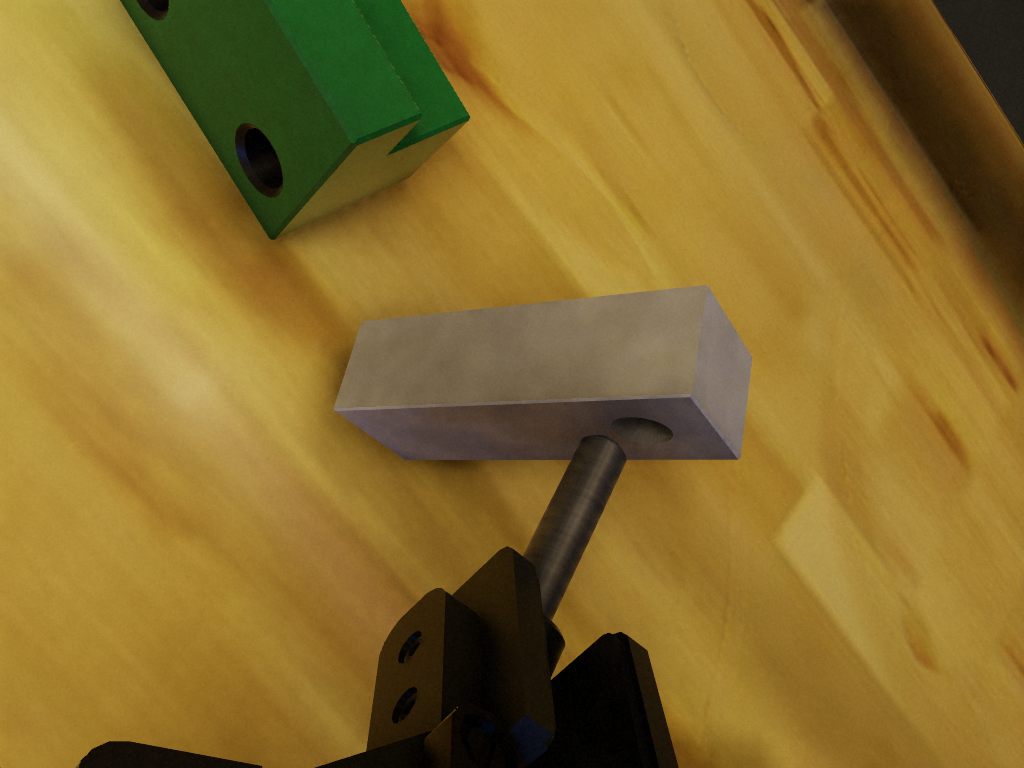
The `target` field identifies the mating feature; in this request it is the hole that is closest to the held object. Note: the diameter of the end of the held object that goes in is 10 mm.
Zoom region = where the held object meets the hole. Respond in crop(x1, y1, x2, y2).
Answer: crop(440, 280, 760, 600)
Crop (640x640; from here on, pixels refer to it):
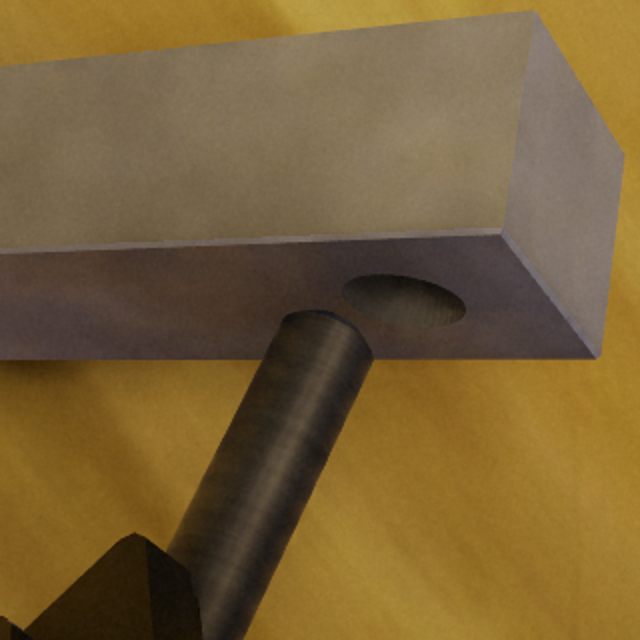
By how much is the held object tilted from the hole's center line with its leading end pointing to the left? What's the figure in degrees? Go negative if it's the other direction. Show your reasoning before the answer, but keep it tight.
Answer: Leading end at (332, 331)
30 mm back along its center line: (209, 583)
If it were straight, that would be at (278, 622)
The difference has a component of 73.1 px to the left
At about 10.75 px/mm, that's 73.1 / 10.75 = 6.8 mm
Its rear end leans asin(6.8 / 30) = 13° that way, so its leading end points to the right
Final answer: -13
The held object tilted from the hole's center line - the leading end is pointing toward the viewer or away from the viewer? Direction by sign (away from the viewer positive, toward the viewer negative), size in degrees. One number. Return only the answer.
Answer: +9
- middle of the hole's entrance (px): (403, 301)
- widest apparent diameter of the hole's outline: 127 px
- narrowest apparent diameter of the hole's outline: 49 px
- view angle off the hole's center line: 67 deg
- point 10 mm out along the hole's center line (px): (387, 392)
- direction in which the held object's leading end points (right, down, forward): [0.43, -0.74, 0.51]
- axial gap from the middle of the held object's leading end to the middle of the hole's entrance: 4.9 mm
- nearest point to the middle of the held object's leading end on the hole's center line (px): (395, 345)
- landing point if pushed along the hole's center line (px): (340, 287)
